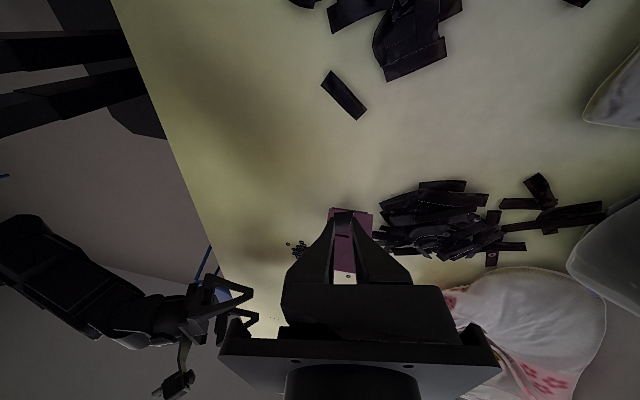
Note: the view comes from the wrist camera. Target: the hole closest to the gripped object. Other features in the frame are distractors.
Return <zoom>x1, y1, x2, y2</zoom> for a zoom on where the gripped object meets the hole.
<zoom>290, 180, 390, 280</zoom>
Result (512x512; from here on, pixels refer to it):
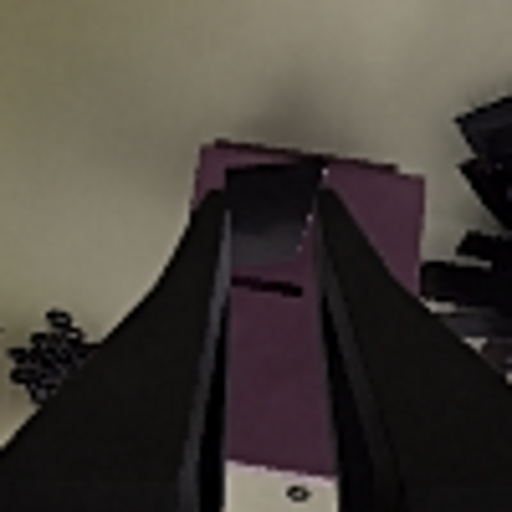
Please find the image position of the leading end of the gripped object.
(257, 261)
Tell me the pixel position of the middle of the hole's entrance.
(264, 285)
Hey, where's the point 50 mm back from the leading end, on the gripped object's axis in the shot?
(272, 183)
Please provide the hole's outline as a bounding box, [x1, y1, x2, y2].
[225, 274, 304, 296]
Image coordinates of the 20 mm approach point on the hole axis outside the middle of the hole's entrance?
(269, 264)
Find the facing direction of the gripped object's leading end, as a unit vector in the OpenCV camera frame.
[0.05, 0.38, 0.92]
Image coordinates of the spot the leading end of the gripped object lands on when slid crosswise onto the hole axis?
(267, 273)
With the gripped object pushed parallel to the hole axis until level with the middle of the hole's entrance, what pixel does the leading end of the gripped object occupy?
(255, 275)
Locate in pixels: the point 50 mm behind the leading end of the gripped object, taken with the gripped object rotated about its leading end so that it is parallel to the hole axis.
(270, 189)
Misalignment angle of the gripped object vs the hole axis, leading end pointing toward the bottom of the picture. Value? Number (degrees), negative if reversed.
1
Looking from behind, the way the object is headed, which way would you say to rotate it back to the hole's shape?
Clockwise.
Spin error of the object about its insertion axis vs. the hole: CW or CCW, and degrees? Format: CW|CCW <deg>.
CCW 14
